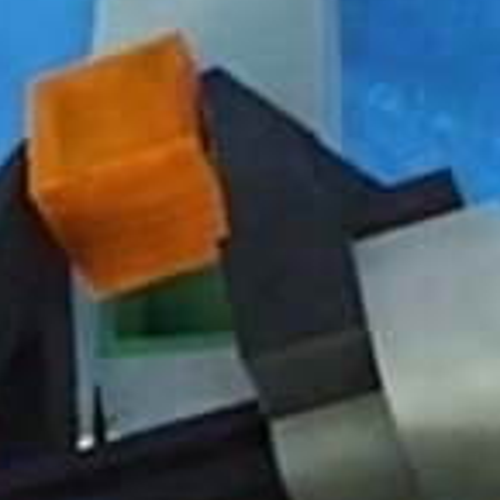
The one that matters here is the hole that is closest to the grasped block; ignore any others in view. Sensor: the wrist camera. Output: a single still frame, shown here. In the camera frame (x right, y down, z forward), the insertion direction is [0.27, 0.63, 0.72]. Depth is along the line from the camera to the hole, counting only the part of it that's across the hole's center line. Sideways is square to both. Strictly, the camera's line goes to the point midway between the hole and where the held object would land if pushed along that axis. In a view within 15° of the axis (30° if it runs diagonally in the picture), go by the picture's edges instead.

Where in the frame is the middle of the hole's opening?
(191, 267)
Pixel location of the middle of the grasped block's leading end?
(165, 217)
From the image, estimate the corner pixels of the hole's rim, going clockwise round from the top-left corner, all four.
(126, 211), (265, 197), (263, 329), (113, 341)
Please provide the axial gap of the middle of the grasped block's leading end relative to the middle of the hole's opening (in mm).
27 mm
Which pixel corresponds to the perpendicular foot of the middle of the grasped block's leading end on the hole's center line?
(147, 183)
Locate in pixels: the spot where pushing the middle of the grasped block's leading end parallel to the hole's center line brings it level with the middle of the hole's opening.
(209, 300)
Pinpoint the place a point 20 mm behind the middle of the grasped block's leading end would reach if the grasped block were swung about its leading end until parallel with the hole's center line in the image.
(127, 144)
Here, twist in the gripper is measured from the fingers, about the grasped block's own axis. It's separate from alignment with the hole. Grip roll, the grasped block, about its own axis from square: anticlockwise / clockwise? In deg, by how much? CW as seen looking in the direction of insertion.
anticlockwise, 1 deg
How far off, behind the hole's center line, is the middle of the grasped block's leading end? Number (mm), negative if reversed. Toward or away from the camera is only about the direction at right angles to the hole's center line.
-8
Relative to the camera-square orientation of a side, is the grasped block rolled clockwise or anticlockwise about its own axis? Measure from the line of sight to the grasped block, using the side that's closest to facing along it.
clockwise
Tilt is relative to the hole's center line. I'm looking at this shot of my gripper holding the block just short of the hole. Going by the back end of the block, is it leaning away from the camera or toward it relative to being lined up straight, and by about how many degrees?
Away from the camera, 10°
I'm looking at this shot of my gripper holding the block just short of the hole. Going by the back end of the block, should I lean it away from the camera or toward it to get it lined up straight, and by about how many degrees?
Toward the camera, 10°
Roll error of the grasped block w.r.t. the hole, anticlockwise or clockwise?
anticlockwise
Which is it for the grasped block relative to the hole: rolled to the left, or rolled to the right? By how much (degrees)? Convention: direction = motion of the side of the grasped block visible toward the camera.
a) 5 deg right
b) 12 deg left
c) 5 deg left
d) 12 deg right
d
